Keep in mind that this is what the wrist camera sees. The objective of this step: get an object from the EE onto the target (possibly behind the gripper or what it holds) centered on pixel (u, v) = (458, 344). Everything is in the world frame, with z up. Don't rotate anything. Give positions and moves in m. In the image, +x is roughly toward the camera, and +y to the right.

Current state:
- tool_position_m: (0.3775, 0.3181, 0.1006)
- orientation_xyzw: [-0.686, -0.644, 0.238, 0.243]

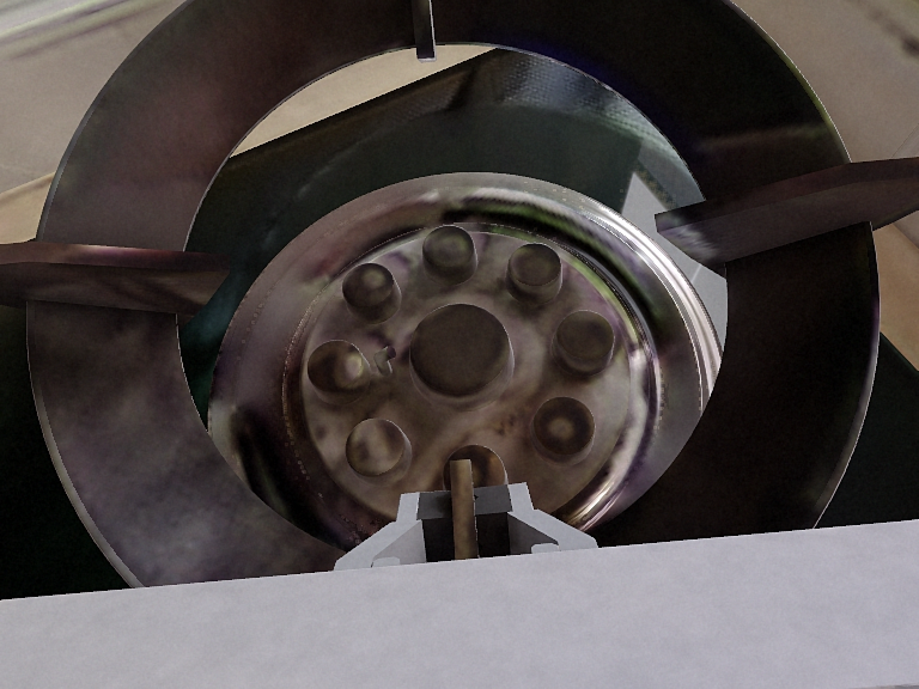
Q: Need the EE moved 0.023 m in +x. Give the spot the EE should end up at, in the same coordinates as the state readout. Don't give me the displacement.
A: (0.4005, 0.3181, 0.1006)
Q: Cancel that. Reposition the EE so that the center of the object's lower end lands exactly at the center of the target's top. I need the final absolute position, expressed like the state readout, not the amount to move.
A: (0.3772, 0.3185, 0.0644)
